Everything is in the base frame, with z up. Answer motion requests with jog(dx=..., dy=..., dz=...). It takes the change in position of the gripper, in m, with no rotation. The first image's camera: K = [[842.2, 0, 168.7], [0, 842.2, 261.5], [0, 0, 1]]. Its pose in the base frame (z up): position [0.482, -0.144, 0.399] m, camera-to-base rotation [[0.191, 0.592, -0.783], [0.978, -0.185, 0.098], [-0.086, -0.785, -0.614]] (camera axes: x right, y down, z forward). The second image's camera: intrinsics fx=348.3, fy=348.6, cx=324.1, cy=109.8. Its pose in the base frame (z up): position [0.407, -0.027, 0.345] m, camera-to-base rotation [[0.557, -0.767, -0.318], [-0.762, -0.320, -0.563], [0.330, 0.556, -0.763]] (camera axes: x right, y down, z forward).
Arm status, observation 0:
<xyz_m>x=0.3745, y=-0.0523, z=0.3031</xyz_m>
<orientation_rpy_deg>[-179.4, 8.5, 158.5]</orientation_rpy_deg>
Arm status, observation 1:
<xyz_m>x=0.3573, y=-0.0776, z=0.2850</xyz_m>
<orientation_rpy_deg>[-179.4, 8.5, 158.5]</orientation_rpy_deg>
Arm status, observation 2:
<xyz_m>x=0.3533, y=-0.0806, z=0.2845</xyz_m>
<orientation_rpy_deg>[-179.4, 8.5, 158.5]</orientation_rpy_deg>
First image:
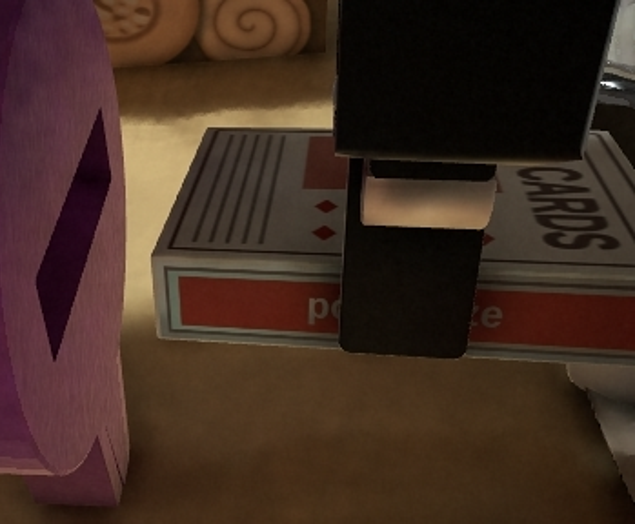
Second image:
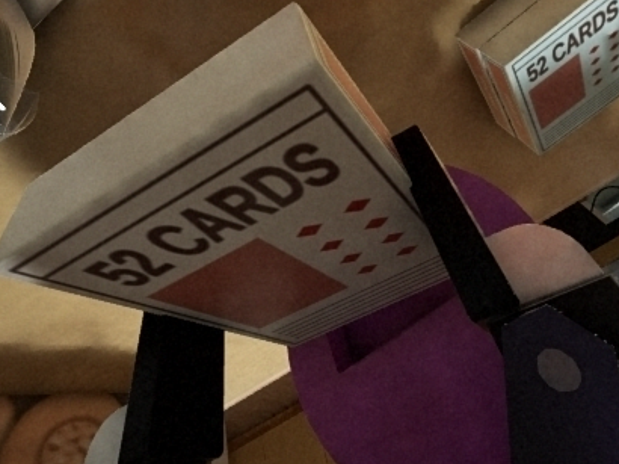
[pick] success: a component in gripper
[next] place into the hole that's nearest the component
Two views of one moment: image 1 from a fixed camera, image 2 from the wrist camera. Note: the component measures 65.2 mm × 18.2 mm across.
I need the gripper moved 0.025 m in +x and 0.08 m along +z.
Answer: jog(dx=0.0250, dy=0.0000, dz=0.0800)
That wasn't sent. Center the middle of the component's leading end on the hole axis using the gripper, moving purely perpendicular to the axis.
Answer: jog(dx=-0.0001, dy=0.0000, dz=-0.0002)
